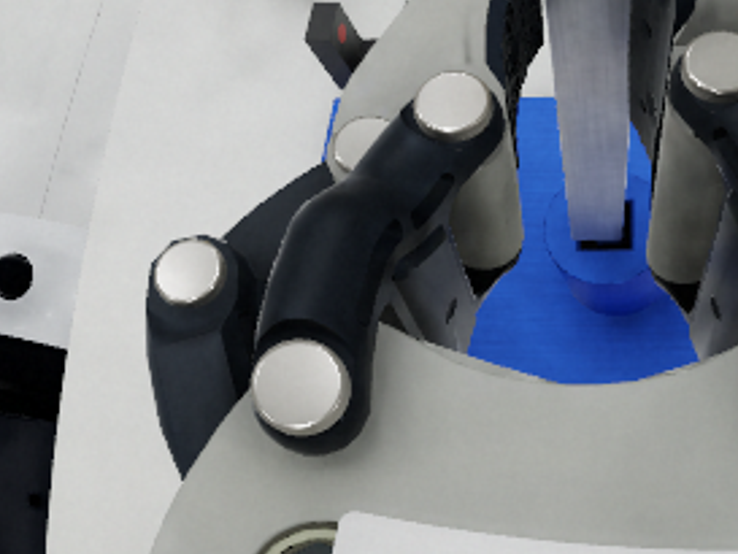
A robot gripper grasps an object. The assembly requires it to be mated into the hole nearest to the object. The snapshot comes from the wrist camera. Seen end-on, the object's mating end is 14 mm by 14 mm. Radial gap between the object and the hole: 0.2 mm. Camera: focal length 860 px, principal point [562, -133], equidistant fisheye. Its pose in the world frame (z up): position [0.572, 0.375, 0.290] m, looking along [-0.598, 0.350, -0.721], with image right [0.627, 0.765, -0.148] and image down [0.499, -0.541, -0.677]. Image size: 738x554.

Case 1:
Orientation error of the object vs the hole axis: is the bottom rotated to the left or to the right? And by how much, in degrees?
Left, 5.4°

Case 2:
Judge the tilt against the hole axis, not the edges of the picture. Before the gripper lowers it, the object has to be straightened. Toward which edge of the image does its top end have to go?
Left

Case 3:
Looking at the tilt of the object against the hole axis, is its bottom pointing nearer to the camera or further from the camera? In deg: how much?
Further, 3.6°

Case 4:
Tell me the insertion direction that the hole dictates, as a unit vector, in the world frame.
[0.00, 0.00, -1.00]

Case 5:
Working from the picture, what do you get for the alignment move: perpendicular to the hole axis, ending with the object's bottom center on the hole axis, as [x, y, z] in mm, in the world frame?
[1.1, 1.4, 0.0]

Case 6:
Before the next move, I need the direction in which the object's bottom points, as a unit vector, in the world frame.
[-0.09, -0.06, -0.99]

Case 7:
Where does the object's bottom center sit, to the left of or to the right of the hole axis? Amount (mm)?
Left, 1.7 mm

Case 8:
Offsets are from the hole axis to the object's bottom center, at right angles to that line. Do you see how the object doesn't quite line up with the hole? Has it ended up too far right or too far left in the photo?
It's ended up too far left.

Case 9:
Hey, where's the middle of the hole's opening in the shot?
[605, 225]

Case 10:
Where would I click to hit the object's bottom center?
[596, 217]

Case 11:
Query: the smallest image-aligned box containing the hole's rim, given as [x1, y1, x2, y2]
[578, 200, 632, 250]

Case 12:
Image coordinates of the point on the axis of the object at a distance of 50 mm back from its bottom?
[595, 150]

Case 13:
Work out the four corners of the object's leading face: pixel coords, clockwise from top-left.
[571, 194], [621, 193], [622, 240], [571, 240]

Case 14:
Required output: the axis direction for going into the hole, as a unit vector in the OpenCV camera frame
[0.15, 0.68, 0.72]

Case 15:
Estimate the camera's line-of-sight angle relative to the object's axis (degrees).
18.0°

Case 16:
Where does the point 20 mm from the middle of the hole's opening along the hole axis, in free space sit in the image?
[597, 201]

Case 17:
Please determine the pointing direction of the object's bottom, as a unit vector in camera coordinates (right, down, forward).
[0.04, 0.66, 0.75]

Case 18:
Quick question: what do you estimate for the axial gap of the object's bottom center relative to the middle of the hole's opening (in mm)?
7.6 mm

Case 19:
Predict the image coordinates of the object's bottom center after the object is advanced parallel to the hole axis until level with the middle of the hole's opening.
[599, 225]
